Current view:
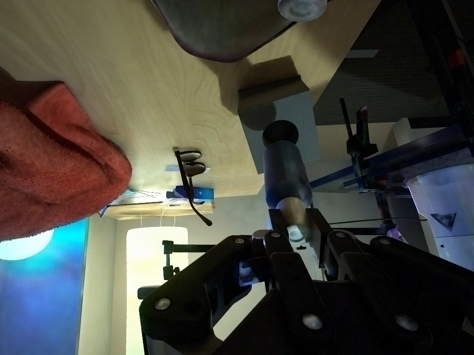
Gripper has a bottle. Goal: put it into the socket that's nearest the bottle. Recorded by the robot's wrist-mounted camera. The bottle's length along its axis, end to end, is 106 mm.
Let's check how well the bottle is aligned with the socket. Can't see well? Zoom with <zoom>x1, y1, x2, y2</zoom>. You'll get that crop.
<zoom>170, 90, 350, 270</zoom>
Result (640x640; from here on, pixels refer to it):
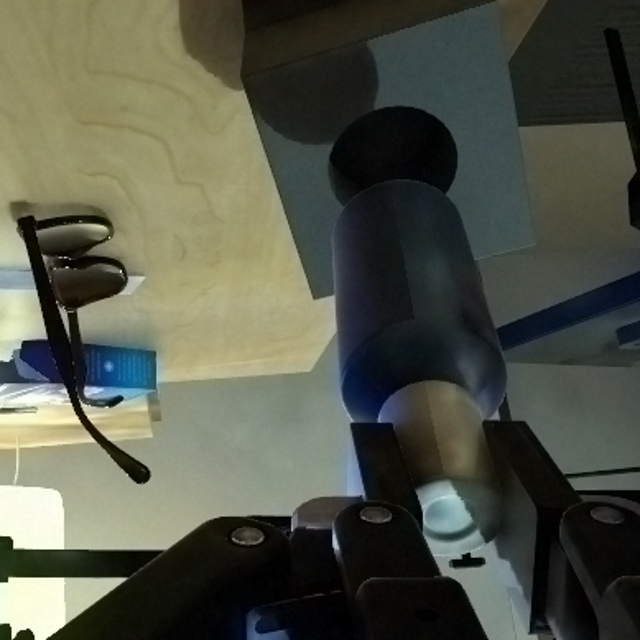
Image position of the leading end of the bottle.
[396, 234]
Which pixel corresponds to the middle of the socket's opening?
[392, 166]
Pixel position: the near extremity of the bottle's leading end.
[381, 178]
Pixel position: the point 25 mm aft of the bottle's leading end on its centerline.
[406, 281]
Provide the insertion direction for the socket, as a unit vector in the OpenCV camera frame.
[0.04, -0.54, 0.84]
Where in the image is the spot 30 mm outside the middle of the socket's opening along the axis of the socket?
[404, 210]
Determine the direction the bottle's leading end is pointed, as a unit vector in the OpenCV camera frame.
[0.05, -0.55, 0.83]
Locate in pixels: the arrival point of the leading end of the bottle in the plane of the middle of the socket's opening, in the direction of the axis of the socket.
[384, 186]
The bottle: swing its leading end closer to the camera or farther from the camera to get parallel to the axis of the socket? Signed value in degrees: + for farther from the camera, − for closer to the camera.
+1
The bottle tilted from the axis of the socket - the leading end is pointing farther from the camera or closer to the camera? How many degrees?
1 degree closer
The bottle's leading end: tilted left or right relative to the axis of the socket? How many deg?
1 degree right
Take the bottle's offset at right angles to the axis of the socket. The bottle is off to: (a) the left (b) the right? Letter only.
a
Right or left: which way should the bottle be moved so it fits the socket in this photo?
right
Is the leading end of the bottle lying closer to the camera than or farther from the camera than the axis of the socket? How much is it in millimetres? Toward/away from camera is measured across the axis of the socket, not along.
5.6 mm farther
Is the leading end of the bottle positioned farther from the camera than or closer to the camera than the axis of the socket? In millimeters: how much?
5.6 mm farther
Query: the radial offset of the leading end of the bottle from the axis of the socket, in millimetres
6.7
